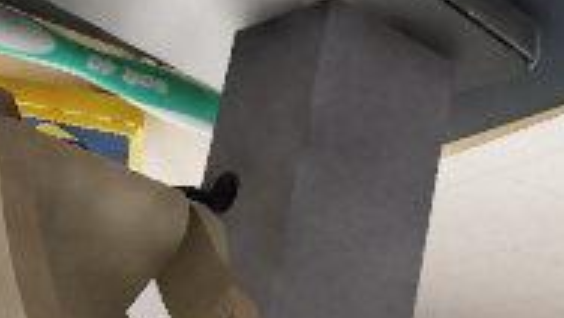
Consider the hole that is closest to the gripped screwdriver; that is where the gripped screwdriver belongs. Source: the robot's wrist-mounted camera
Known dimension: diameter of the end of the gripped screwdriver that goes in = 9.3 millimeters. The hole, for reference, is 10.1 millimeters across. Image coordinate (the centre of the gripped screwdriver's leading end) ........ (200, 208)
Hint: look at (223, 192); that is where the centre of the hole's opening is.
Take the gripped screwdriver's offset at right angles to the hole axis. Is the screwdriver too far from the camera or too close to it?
Too far from the camera, by 2.6 mm.
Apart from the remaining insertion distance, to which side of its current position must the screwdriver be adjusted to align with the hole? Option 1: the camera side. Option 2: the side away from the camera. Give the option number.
1
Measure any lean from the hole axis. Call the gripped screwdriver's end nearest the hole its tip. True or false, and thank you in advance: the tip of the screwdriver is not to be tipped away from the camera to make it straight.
True
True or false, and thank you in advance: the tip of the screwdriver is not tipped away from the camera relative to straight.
False
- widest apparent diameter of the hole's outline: 45 px
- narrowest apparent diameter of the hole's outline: 26 px
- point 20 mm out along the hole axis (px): (152, 163)
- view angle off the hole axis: 55 degrees
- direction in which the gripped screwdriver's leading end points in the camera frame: [0.76, 0.14, 0.63]
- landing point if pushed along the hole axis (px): (208, 211)
